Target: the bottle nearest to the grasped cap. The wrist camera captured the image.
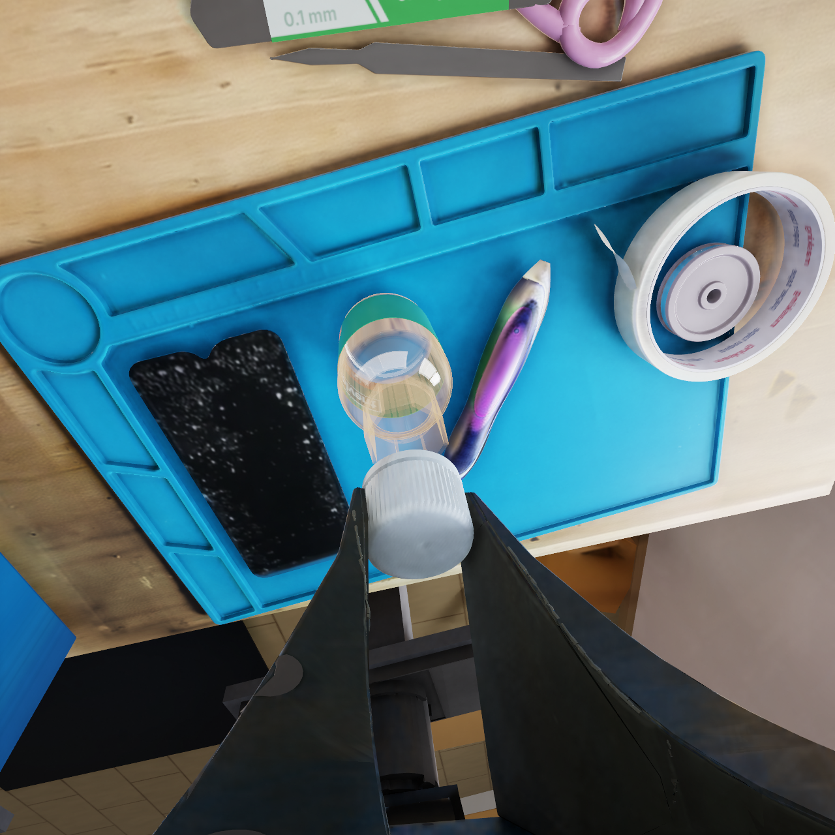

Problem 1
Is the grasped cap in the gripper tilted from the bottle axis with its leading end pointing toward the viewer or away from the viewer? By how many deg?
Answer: 5° toward

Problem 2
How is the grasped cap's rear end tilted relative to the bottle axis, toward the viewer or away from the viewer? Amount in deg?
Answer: 5° away

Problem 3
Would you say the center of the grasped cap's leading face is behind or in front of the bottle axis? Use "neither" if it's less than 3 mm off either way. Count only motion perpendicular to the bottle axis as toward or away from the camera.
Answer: behind

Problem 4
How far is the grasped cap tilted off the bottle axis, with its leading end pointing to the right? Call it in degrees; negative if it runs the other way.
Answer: 2
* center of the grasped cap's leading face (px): (411, 488)
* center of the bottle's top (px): (407, 440)
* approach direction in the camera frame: [-0.13, -0.49, 0.86]
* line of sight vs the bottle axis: 33°
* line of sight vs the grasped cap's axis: 44°
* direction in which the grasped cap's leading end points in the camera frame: [-0.11, -0.56, 0.82]
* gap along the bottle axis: 4.0 mm
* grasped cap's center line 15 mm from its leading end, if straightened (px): (417, 520)
